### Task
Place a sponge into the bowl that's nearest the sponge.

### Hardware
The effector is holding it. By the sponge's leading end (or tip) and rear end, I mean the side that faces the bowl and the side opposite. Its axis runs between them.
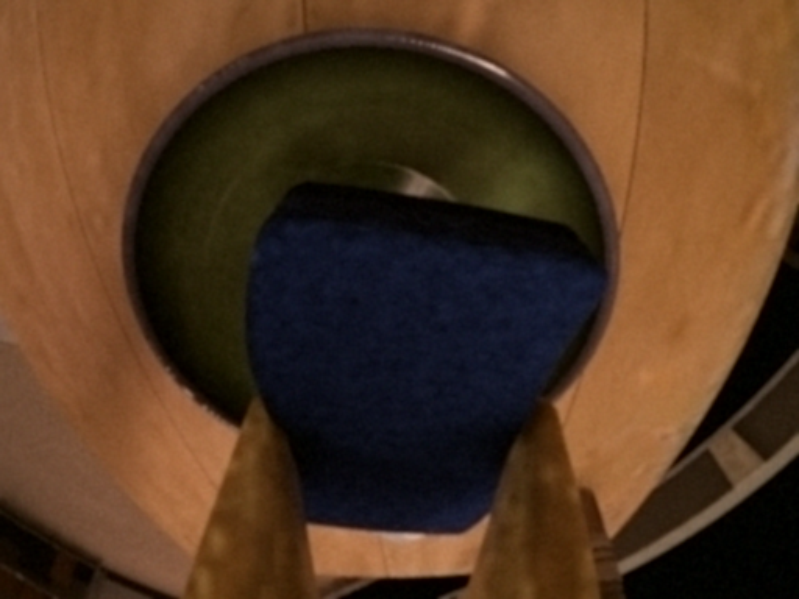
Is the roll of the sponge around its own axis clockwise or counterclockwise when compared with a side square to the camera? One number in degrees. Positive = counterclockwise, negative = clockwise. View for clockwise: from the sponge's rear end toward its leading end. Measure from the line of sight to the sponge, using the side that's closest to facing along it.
-5.4

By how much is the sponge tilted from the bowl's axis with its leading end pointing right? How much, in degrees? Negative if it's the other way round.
0.0

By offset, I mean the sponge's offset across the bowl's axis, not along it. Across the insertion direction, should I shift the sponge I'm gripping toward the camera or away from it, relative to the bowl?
I should shift it away from the camera.

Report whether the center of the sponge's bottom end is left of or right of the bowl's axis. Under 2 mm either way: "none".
right

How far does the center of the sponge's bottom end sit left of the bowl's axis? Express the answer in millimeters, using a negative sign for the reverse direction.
-14.8
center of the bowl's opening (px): (360, 323)
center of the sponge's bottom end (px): (401, 386)
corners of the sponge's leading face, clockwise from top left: (261, 181), (580, 211), (476, 486), (298, 477)
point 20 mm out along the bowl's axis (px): (356, 357)
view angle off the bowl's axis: 37.1°
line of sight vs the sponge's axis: 46.5°
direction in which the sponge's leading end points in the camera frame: [0.00, -0.56, 0.83]
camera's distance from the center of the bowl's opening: 15.5 cm
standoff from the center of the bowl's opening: 41.8 mm
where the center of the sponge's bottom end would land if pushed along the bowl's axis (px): (401, 305)
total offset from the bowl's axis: 17.7 mm
